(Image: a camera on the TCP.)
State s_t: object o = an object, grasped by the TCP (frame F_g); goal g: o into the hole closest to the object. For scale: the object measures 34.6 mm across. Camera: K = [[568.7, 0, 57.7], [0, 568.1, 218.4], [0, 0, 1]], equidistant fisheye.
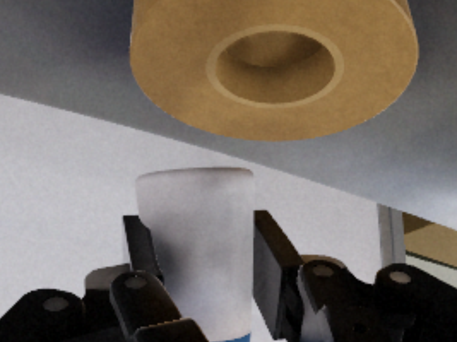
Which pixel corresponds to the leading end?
(193, 172)
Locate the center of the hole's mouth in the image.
(275, 70)
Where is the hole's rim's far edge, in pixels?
(272, 103)
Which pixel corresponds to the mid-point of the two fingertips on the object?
(192, 242)
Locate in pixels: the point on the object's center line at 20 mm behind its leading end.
(197, 242)
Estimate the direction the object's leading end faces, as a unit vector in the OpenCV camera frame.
[-0.05, -1.00, 0.01]
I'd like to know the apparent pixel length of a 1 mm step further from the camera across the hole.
2.0
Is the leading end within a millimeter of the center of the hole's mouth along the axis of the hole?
No
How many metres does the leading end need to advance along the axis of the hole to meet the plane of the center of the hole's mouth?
0.0284 m
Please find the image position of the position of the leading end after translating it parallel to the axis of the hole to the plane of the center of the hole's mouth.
(196, 90)
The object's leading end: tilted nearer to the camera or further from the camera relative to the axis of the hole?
Nearer
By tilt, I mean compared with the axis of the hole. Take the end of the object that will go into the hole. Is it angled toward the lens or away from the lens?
Toward the lens
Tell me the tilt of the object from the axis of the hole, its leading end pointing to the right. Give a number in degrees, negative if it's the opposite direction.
-5
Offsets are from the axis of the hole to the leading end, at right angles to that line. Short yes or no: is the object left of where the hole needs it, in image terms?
Yes
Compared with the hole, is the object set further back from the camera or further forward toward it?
Further back
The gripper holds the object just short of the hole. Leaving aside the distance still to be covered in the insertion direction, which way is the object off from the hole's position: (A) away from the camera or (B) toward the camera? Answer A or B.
A
